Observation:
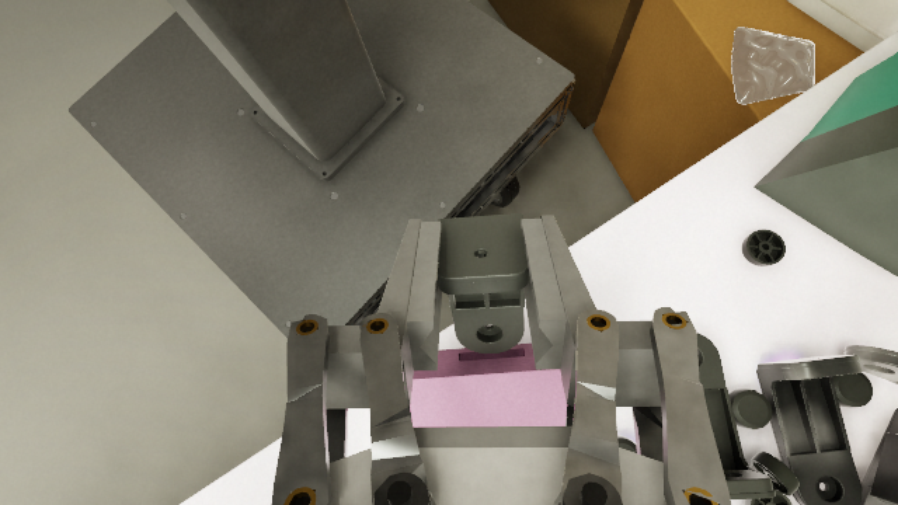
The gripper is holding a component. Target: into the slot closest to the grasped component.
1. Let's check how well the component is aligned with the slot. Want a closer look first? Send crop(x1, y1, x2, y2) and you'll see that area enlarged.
crop(370, 130, 670, 430)
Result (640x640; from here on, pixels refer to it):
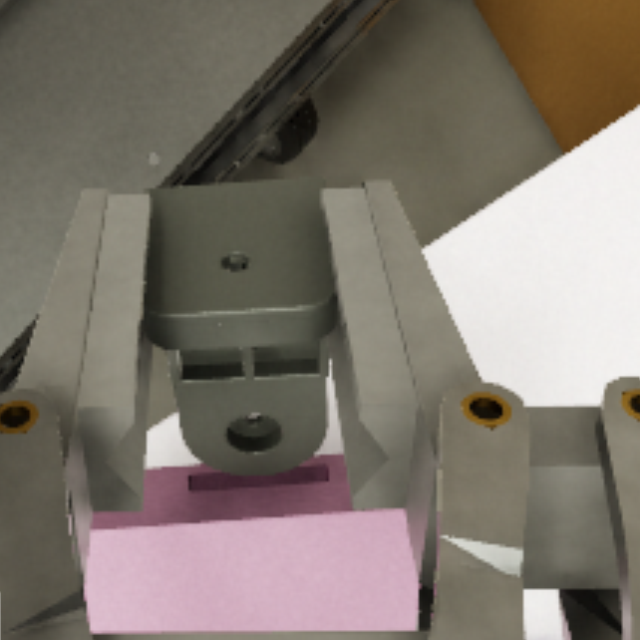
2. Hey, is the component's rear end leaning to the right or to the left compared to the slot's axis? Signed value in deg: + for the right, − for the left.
0
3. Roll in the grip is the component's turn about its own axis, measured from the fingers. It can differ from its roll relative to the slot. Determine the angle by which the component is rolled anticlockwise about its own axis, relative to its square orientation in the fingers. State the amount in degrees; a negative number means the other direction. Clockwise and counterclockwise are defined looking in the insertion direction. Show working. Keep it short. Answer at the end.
Across its leading end, its midline runs from (229, 467) to (285, 464)
Square in the fingers, that would run from (229, 467) to (285, 464)
So it's rolled about 0°
=> 0
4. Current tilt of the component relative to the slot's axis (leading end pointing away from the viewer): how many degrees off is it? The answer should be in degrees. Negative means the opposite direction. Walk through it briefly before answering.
If it were straight, the component would be seen about 62° from end-on
It's seen about 39° from end-on
Its rear end leans 62 - 39 = 23° toward the viewer, so its leading end points away from the viewer
=> 23
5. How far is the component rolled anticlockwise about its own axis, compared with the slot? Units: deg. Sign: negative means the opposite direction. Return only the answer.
-2
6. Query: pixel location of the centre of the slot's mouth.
(257, 478)
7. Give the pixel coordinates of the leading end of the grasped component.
(257, 465)
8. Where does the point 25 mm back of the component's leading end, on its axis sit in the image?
(251, 396)
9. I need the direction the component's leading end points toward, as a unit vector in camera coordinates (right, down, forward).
[0.11, 0.77, 0.63]
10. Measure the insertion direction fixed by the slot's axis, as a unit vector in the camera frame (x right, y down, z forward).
[0.11, 0.96, 0.27]
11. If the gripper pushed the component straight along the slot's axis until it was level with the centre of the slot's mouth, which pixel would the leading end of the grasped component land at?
(258, 478)
